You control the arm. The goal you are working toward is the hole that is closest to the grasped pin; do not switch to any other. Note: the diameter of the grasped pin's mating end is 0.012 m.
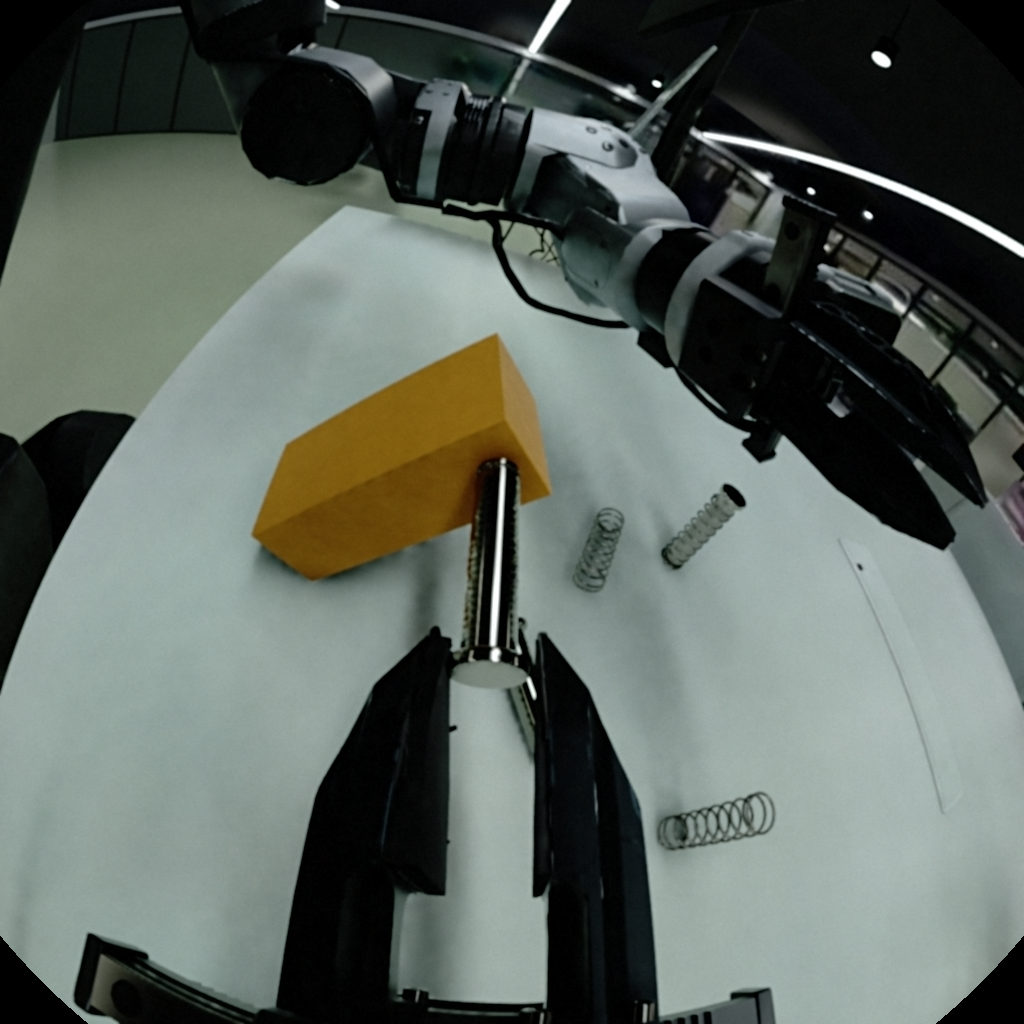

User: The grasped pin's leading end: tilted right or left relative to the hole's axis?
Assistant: right
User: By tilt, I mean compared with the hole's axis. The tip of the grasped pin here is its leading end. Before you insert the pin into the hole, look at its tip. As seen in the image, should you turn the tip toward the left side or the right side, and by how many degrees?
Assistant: The left side, 5 degrees
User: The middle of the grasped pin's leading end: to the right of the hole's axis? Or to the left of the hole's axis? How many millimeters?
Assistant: right, 0.6 mm
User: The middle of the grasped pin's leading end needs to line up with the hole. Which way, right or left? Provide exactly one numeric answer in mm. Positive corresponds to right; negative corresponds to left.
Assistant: -0.6
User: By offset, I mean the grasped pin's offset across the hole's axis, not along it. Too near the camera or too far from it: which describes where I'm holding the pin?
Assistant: Too near the camera.
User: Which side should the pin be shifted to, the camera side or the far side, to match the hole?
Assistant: The far side, 8.6 mm.
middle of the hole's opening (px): [497, 487]
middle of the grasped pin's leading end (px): [498, 472]
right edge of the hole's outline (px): [520, 486]
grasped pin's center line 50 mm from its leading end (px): [489, 640]
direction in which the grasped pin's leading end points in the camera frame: [0.02, -0.76, 0.65]
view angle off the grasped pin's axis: 45°
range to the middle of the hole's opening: 13.5 cm
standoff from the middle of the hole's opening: 2.7 mm
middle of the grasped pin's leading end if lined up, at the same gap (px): [497, 494]
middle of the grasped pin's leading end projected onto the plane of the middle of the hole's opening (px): [497, 465]
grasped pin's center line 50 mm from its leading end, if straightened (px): [509, 639]
